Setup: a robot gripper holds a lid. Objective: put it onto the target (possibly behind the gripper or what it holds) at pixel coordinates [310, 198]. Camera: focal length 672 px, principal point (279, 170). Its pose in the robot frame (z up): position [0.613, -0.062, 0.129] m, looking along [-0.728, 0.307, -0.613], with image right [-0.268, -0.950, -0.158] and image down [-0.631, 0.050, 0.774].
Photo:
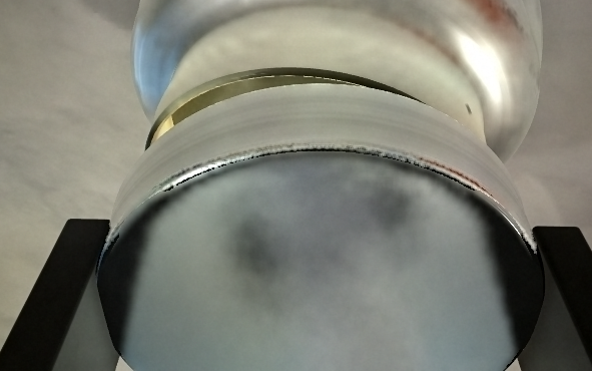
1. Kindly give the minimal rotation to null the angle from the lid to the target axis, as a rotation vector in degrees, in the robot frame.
[-11, -10, 0]
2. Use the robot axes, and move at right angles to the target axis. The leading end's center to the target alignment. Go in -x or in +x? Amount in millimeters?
-x, 1.8 mm
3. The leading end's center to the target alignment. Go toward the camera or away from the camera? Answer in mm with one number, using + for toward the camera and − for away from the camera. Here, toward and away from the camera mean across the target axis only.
-2.6
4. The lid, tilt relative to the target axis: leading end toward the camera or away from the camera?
away
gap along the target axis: 12.7 mm
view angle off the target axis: 54.0°
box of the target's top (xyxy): [142, 70, 489, 283]
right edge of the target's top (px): (483, 225)
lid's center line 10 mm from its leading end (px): (316, 305)
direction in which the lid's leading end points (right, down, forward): [0.02, -0.63, 0.78]
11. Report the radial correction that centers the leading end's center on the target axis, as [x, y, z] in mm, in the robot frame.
[-1.8, 2.9, 0.0]
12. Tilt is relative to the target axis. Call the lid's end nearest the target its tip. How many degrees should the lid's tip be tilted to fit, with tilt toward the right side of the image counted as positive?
6.9°
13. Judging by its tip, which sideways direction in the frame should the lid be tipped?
Right
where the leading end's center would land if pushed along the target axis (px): (324, 191)
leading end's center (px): (315, 255)
